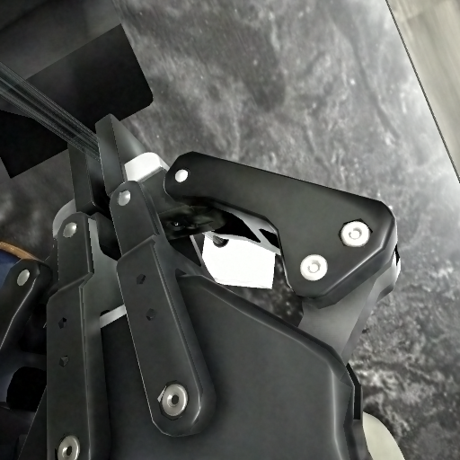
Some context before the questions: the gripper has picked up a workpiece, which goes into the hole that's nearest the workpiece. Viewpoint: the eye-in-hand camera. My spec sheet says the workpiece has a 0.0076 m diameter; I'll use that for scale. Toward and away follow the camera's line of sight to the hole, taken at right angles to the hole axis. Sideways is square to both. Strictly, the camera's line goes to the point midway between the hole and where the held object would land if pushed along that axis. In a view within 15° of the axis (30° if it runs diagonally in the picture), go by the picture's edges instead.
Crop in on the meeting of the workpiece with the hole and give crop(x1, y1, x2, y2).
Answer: crop(170, 190, 270, 290)
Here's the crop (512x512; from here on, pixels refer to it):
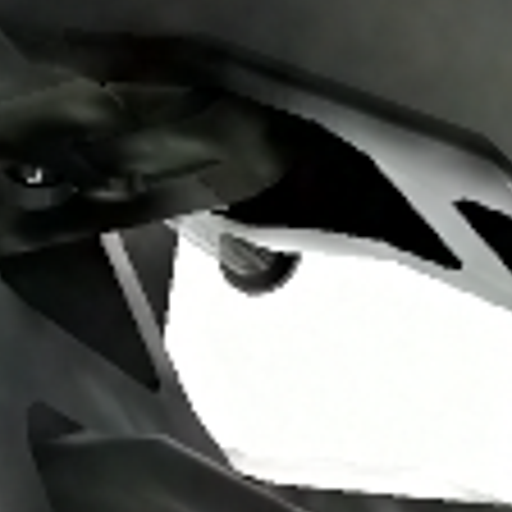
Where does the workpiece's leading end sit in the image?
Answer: (252, 246)
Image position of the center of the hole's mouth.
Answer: (260, 250)
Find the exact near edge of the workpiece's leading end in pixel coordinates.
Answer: (276, 259)
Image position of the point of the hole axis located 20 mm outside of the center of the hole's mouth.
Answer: (193, 211)
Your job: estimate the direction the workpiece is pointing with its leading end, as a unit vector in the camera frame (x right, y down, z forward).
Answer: [0.37, 0.30, 0.88]
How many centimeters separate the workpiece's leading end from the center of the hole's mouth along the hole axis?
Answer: 0.73 cm
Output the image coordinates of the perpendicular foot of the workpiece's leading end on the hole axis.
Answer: (237, 236)
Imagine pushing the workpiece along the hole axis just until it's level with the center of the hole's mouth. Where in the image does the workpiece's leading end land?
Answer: (274, 259)
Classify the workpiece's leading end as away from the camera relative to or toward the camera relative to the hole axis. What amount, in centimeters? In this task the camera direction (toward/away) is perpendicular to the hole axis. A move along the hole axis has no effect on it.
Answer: Toward, 0.24 cm
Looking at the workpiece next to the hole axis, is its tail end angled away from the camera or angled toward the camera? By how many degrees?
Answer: Can't tell exactly from this view: probably between 13.0° toward and 27.0° away. I'd look again from closer, or from another side.
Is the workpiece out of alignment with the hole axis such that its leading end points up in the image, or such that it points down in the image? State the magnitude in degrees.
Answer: Can't tell exactly from this view: somewhere between 21.0° up and 19.0° down. A closer look or another angle would help.
